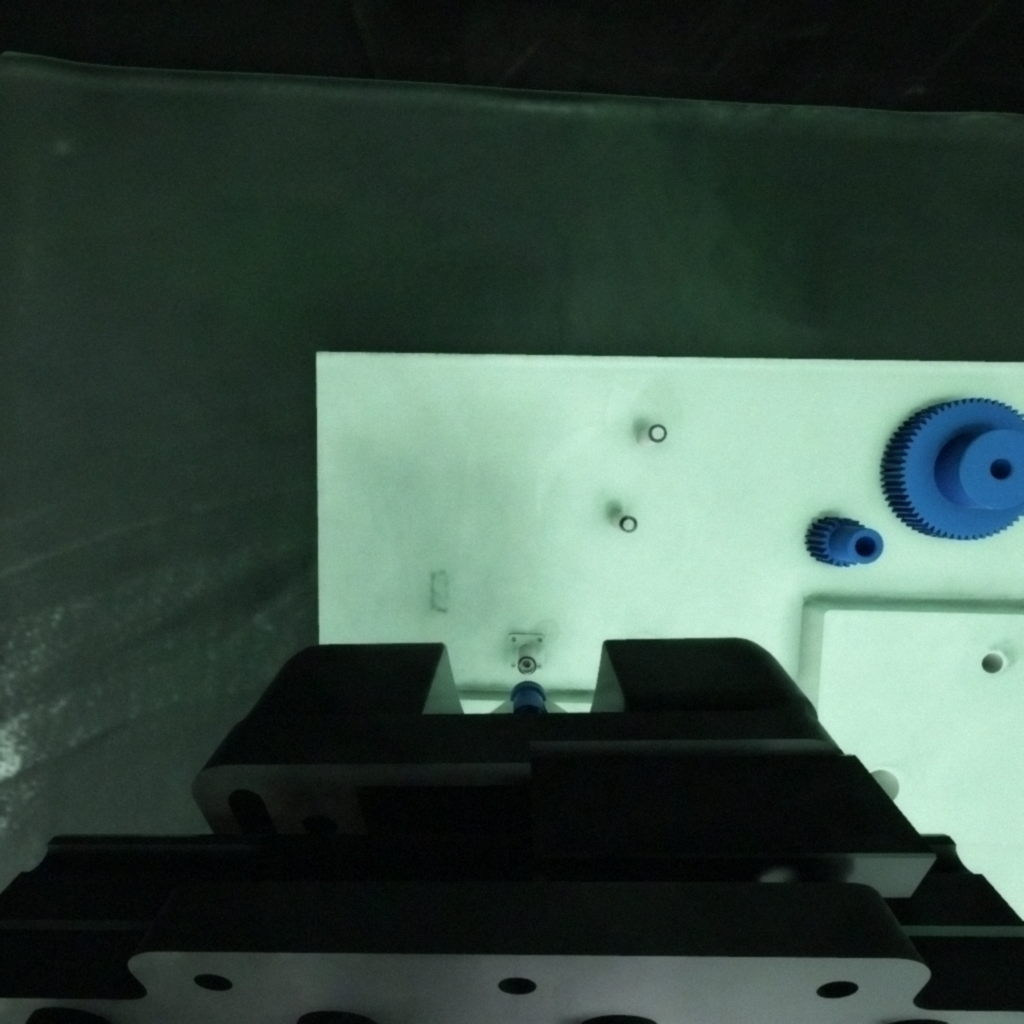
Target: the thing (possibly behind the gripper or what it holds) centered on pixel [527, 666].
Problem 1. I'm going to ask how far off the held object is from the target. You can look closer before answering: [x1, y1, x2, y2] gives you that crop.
[470, 640, 570, 740]
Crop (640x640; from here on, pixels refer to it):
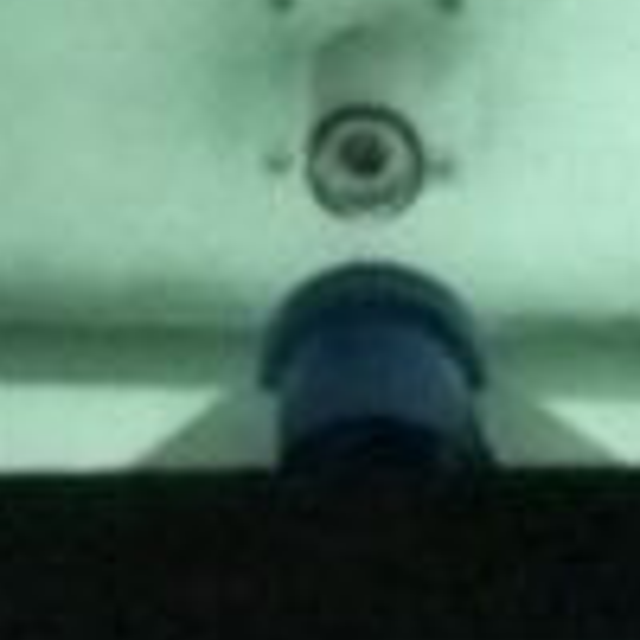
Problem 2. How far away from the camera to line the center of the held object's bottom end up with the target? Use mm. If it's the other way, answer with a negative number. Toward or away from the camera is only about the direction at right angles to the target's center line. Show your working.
Leading end at (372, 363), target at (365, 167)
Gap along the axis ≈ 18.2 mm
Pushed straight on, it lands at (366, 224)
Its miss has a component of 56.5 px further from the camera
Scale that way ≈ 14.07 px/mm
Offset = 56.5 / 14.07 = 4.0 mm
=> -4.0
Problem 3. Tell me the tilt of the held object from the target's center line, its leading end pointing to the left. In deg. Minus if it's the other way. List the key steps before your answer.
Leading end at (372, 363)
10 mm back along its center line: (374, 468)
If it were straight, that would be at (376, 453)
The difference has a component of 2.5 px to the left
At about 17.21 px/mm, that's 2.5 / 17.21 = 0.1 mm
Its back end leans asin(0.1 / 10) = 1° that way, so its leading end points to the right
=> -1
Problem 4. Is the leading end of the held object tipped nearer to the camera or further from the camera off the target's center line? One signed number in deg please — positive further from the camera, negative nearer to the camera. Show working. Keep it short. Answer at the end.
Leading end at (372, 363)
10 mm back along its center line: (374, 468)
If it were straight, that would be at (376, 453)
The difference has a component of 14.5 px further from the camera
At about 16.65 px/mm, that's 14.5 / 16.65 = 0.9 mm
Its back end leans asin(0.9 / 10) = 5° that way, so its leading end points nearer to the camera
=> -5
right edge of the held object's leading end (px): (488, 359)
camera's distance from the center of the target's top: 18.8 cm
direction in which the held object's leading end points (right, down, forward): [0.03, -0.15, 0.99]
